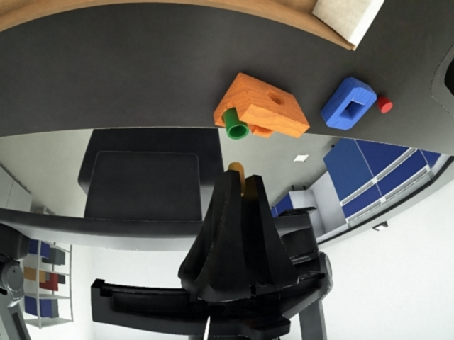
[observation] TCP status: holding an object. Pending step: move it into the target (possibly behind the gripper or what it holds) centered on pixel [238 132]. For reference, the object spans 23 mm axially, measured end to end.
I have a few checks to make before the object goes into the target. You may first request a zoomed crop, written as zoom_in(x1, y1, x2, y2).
zoom_in(210, 80, 310, 180)
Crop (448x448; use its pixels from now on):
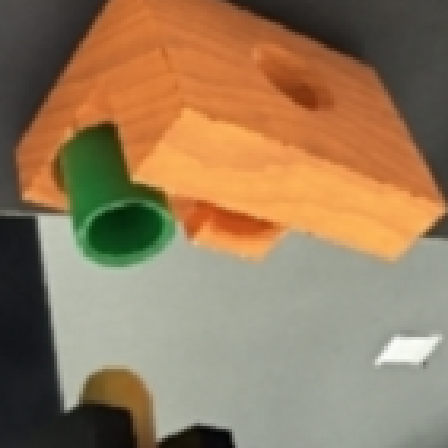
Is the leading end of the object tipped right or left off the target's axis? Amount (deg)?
6° right
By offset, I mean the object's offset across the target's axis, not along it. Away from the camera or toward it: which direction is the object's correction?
Away from the camera.
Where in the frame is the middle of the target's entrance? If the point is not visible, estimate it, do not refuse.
x=126, y=235
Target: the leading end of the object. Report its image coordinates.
x=112, y=380
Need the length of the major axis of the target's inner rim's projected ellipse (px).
86
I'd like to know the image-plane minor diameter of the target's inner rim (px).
55
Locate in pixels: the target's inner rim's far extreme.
x=131, y=261
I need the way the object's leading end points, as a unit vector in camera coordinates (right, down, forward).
[-0.05, -0.88, 0.48]
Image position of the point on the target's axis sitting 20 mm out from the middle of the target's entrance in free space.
x=148, y=326
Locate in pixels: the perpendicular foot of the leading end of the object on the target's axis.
x=160, y=377
